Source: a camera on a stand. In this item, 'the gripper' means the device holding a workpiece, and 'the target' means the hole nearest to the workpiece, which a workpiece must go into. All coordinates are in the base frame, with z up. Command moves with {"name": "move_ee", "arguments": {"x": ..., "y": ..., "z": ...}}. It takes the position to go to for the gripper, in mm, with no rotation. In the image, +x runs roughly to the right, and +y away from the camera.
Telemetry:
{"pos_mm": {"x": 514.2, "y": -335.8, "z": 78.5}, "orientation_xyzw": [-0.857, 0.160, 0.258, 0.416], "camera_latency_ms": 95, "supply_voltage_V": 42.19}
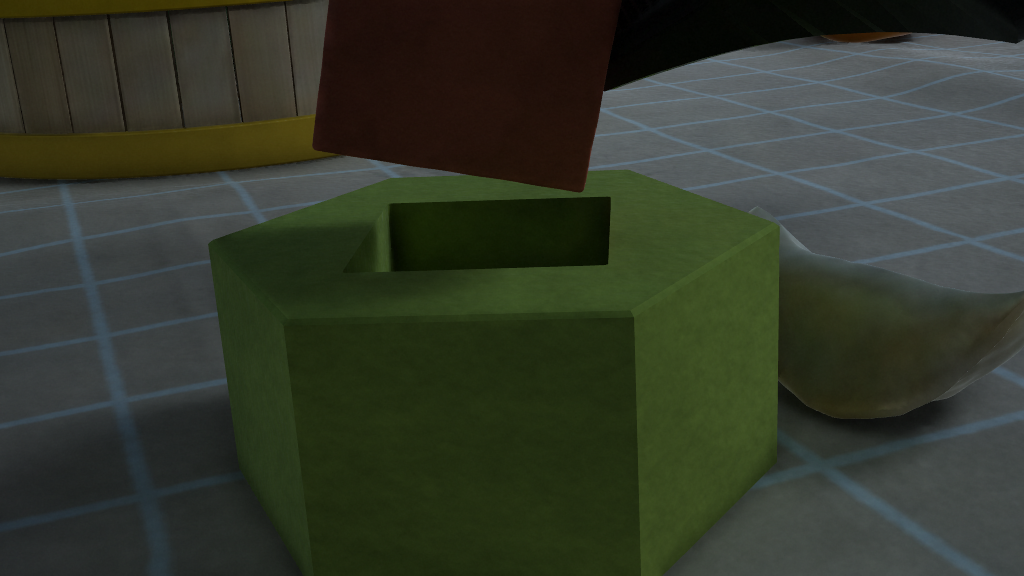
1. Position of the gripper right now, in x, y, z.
{"x": 514.2, "y": -335.8, "z": 78.5}
